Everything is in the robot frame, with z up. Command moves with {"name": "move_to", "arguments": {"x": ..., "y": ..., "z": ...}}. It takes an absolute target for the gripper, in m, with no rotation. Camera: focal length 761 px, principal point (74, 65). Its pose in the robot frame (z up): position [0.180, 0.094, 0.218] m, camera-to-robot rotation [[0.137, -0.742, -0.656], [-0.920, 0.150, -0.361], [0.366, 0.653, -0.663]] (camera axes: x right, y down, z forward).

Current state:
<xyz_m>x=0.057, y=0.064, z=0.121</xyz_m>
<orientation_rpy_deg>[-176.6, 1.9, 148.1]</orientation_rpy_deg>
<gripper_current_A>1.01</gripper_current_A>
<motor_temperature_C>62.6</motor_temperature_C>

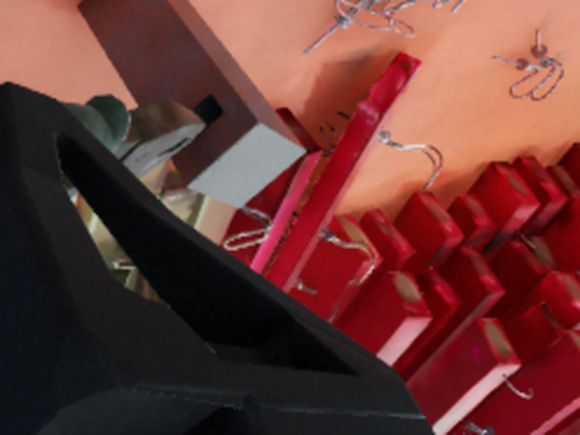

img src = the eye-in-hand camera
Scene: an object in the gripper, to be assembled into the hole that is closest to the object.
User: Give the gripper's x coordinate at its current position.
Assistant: 0.057
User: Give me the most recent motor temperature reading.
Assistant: 62.6 C
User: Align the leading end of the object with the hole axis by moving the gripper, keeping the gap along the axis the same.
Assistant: {"name": "move_to", "arguments": {"x": 0.058, "y": 0.063, "z": 0.117}}
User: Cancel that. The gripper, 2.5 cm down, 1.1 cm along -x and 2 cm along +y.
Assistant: {"name": "move_to", "arguments": {"x": 0.046, "y": 0.084, "z": 0.096}}
